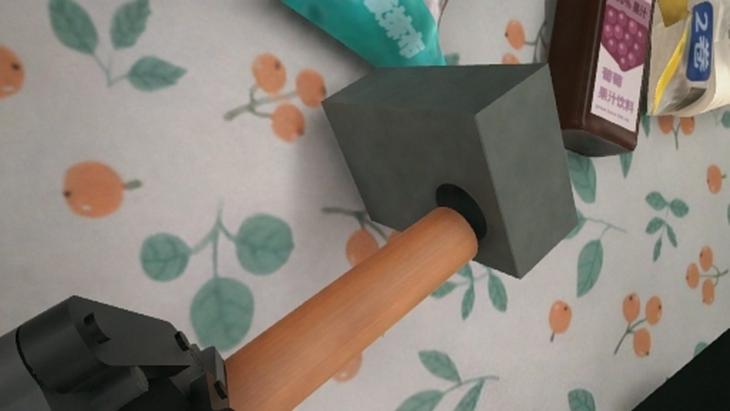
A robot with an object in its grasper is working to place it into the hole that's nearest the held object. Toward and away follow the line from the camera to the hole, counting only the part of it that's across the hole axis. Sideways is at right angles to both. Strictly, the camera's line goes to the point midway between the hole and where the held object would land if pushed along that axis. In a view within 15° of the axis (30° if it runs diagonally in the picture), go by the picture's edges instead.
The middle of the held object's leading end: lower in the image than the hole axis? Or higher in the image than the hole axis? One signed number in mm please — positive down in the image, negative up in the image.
5.0
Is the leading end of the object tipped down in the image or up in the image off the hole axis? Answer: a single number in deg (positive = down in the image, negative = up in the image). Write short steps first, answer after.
Leading end at (455, 232)
50 mm back along its center line: (367, 300)
If it were straight, that would be at (369, 304)
The difference has a component of 3.9 px up in the image
At about 2.62 px/mm, that's 3.9 / 2.62 = 1.5 mm
Its rear end leans asin(1.5 / 50) = 2° that way, so its leading end points down in the image
Answer: 2
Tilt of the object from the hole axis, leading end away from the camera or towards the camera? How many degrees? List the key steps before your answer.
If it were straight, the object would be seen about 61° from end-on
It's seen about 59° from end-on
Its rear end leans 61 - 59 = 2° towards the camera, so its leading end points away from the camera
Answer: Away, 2 degrees
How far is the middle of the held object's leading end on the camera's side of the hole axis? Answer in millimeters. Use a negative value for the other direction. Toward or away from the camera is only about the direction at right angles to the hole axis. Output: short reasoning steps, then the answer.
Leading end at (455, 232), hole at (460, 212)
Gap along the axis ≈ 2.8 mm
Pushed straight in, it lands at (460, 228)
Its miss has a component of 10.6 px away from the camera
Scale that way ≈ 1.22 px/mm
Offset = 10.6 / 1.22 = 8.7 mm
Answer: -8.7
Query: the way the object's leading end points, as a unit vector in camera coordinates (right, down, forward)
[0.76, -0.50, 0.42]
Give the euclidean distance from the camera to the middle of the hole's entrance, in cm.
21.2 cm
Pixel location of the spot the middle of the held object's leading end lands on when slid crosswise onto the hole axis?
(456, 216)
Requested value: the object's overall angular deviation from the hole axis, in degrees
3 degrees
